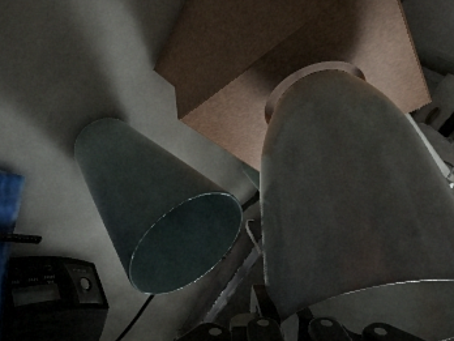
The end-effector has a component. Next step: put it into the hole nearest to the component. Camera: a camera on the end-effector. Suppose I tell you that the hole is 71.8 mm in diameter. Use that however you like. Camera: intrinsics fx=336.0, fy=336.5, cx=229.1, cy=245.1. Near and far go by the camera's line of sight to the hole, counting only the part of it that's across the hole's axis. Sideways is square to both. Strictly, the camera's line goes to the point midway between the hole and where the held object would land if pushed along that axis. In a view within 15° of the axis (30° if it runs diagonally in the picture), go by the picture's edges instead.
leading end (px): (319, 113)
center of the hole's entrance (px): (314, 104)
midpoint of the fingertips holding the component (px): (271, 297)
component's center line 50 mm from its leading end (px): (334, 167)
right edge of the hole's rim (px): (366, 83)
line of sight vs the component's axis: 40°
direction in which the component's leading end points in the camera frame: [-0.04, -0.84, 0.53]
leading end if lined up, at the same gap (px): (319, 124)
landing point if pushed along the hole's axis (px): (313, 93)
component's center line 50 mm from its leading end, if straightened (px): (336, 178)
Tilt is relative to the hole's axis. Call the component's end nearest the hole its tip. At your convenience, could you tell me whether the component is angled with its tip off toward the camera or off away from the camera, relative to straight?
Away
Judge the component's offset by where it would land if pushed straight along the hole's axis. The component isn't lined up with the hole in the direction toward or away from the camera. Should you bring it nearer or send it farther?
Farther
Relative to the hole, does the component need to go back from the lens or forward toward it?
Back from the lens, 10.9 mm.
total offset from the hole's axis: 11.0 mm
